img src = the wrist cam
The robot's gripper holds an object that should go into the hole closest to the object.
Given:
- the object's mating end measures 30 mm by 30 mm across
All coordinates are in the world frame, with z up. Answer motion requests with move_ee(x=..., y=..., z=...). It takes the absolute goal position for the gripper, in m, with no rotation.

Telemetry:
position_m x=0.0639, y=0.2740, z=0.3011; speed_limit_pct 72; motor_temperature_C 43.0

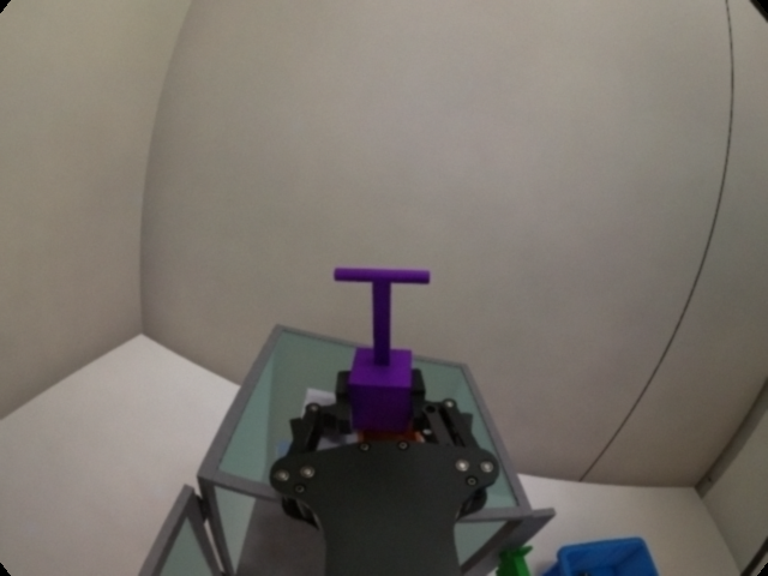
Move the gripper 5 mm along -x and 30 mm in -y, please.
move_ee(x=0.0589, y=0.2440, z=0.3011)
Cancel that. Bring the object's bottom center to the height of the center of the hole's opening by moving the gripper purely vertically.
move_ee(x=0.0639, y=0.2740, z=0.2943)
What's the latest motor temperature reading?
43.0 C
